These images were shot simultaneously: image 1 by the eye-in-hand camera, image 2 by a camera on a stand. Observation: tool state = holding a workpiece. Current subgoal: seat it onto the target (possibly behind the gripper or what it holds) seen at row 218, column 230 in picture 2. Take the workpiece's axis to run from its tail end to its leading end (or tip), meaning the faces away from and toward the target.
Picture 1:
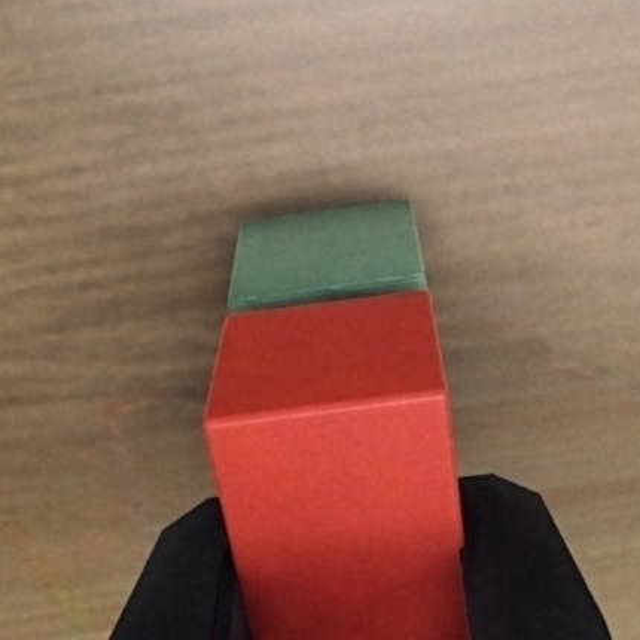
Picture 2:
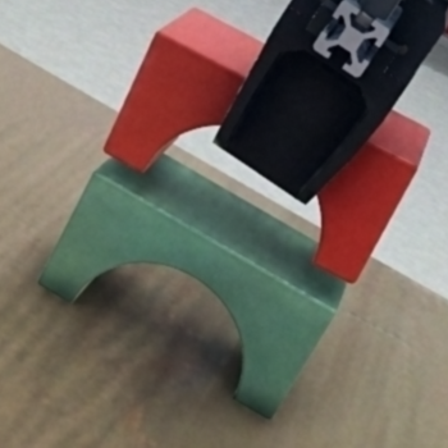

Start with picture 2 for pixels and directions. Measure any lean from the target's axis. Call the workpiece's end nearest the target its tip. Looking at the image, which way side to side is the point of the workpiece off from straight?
Right
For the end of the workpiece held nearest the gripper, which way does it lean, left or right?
left
